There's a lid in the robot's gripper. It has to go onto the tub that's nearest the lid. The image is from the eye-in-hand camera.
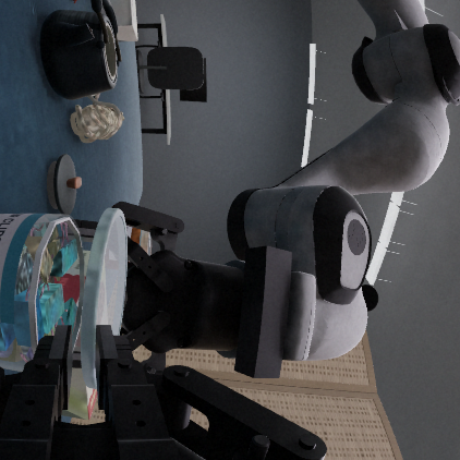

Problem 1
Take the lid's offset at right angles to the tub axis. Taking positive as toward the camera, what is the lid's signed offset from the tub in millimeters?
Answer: +5.3 mm
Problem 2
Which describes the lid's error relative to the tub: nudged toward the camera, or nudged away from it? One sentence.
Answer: It's nudged toward the camera.
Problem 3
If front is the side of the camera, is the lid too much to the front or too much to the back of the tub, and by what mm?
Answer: Too much to the front, 5.3 mm.
